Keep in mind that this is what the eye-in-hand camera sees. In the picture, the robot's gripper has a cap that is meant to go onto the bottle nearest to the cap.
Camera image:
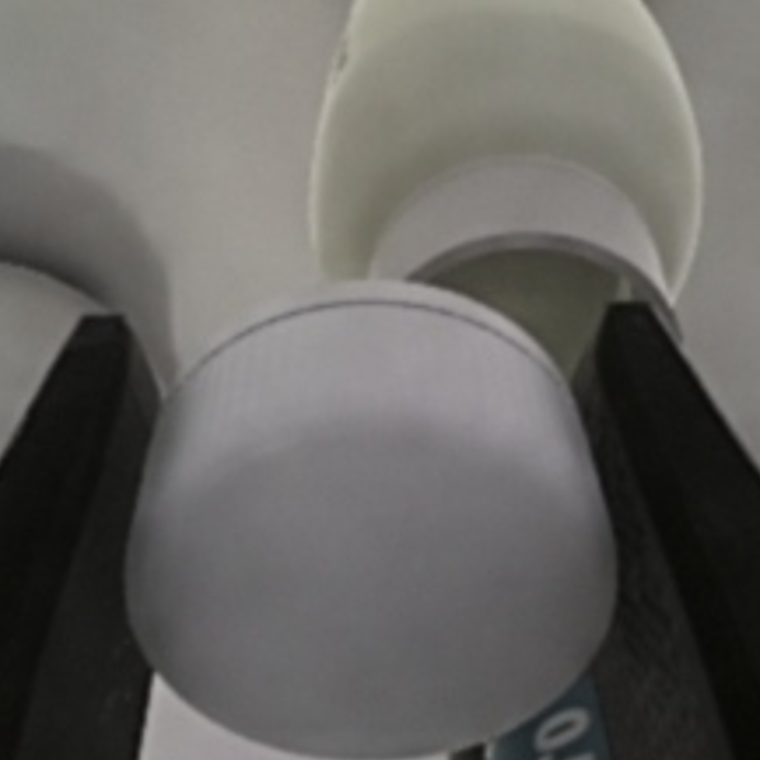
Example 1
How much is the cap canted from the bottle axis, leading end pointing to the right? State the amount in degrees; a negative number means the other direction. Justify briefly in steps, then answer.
Leading end at x=368, y=472
10 mm back along its center line: x=370, y=545
If it were straight, that would be at x=361, y=547
The difference has a component of 9.0 px to the right
At about 12.05 px/mm, that's 9.0 / 12.05 = 0.7 mm
Its tail end leans asin(0.7 / 10) = 4° that way, so its leading end points to the left
Answer: -4
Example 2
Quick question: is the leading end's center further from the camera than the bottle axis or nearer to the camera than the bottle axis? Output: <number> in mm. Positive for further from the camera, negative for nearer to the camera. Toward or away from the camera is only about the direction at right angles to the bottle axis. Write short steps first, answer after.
Leading end at x=368, y=472, bottle at x=520, y=379
Gap along the axis ≈ 16.5 mm
Pushed straight on, it lands at x=378, y=373
Its miss has a component of 7.4 px nearer to the camera
Scale that way ≈ 8.09 px/mm
Offset = 7.4 / 8.09 = 0.9 mm
Answer: -0.9
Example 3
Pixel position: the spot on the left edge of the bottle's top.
x=358, y=380
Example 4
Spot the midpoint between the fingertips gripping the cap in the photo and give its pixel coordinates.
x=366, y=384
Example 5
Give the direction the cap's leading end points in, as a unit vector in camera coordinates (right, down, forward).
[-0.02, -0.54, 0.84]
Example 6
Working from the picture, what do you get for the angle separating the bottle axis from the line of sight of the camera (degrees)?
33°
